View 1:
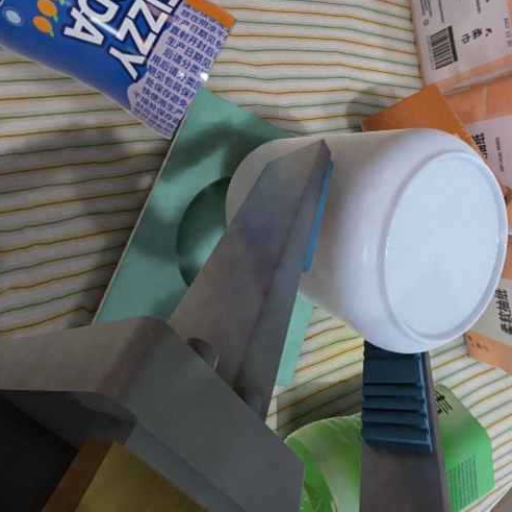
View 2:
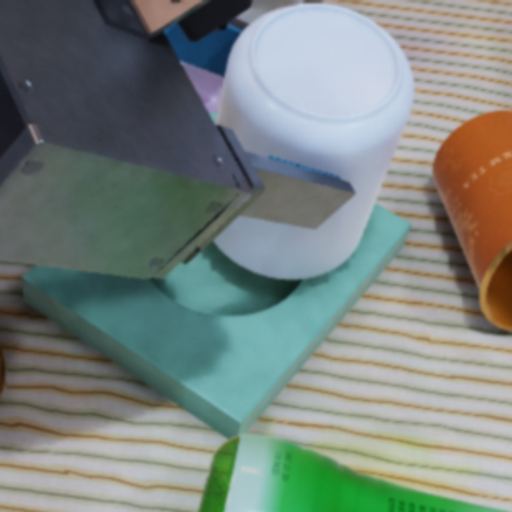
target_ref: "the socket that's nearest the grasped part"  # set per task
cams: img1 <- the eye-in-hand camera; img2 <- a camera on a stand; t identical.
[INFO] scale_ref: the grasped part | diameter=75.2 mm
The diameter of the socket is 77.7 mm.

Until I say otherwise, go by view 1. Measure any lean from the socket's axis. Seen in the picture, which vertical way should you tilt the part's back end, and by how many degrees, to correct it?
Up, 6°
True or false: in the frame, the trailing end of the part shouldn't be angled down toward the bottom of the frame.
True
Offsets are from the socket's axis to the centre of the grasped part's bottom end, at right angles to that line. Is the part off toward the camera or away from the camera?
away from the camera
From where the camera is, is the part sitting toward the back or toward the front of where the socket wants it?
back
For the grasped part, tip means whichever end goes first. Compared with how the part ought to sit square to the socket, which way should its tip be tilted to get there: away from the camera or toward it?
Away from the camera
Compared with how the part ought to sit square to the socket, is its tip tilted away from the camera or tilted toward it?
Toward it
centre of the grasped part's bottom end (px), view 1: [286, 204]
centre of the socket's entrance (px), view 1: [244, 241]
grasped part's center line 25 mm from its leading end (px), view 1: [312, 211]
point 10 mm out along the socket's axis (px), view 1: [251, 244]
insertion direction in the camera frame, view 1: [-0.40, 0.06, 0.91]
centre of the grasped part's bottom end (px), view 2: [282, 210]
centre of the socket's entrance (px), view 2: [223, 247]
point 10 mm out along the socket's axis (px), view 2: [225, 233]
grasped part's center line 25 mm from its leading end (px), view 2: [292, 176]
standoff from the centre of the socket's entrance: 11 mm
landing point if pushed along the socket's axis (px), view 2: [279, 226]
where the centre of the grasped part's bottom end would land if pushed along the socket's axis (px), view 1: [278, 204]
